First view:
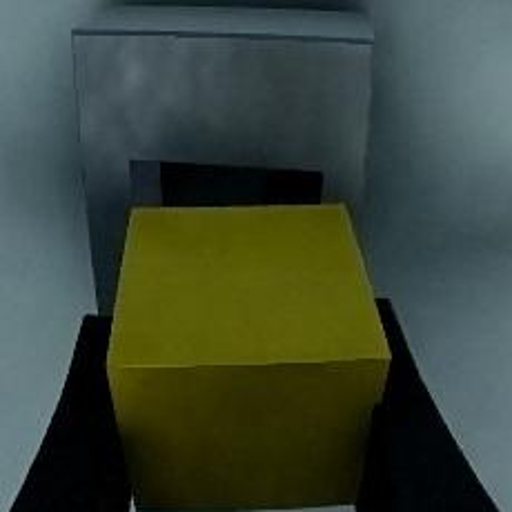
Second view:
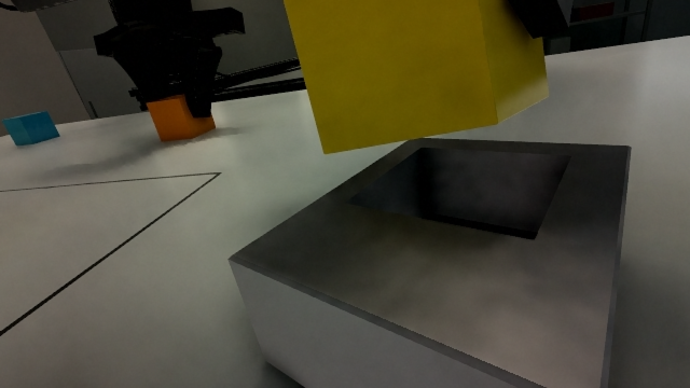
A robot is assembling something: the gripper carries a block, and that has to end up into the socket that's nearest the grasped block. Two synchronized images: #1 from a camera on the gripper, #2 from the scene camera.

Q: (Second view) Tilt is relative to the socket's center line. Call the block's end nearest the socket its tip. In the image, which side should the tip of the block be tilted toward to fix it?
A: Left
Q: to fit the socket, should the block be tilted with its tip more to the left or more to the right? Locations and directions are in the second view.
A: left
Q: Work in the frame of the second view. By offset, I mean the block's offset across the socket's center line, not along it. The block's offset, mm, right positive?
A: -4.7 mm
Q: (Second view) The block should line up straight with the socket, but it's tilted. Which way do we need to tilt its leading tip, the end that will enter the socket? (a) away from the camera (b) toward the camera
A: a
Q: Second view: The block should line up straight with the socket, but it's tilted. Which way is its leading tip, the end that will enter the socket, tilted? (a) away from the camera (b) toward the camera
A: b
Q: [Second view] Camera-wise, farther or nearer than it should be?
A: Farther
